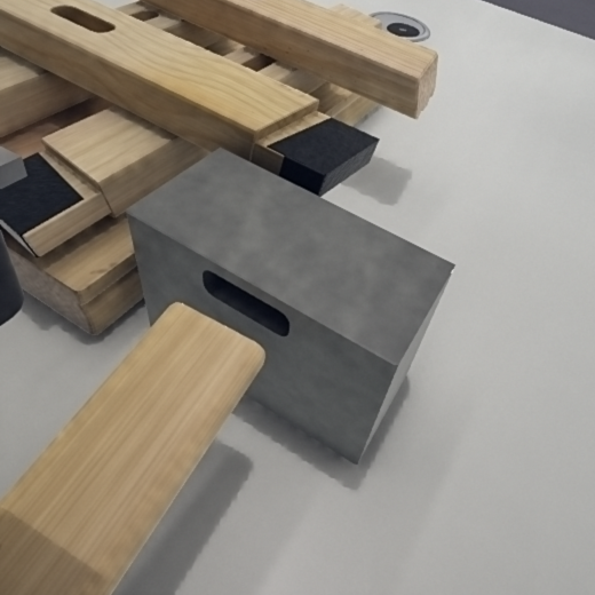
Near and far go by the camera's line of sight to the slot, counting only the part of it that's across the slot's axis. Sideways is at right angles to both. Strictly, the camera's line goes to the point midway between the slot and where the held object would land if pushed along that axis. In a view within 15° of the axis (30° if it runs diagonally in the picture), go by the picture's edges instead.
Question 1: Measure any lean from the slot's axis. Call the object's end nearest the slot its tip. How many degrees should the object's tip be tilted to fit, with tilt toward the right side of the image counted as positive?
7°
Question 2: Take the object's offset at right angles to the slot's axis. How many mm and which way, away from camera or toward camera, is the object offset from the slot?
1.7 mm toward the camera.
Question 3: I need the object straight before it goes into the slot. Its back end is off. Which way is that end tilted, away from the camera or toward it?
Away from the camera.
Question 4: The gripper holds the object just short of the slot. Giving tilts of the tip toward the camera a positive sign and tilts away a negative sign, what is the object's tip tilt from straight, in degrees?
+6°
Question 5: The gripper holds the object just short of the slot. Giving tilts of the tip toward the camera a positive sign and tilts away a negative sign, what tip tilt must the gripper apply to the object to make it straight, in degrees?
-6°
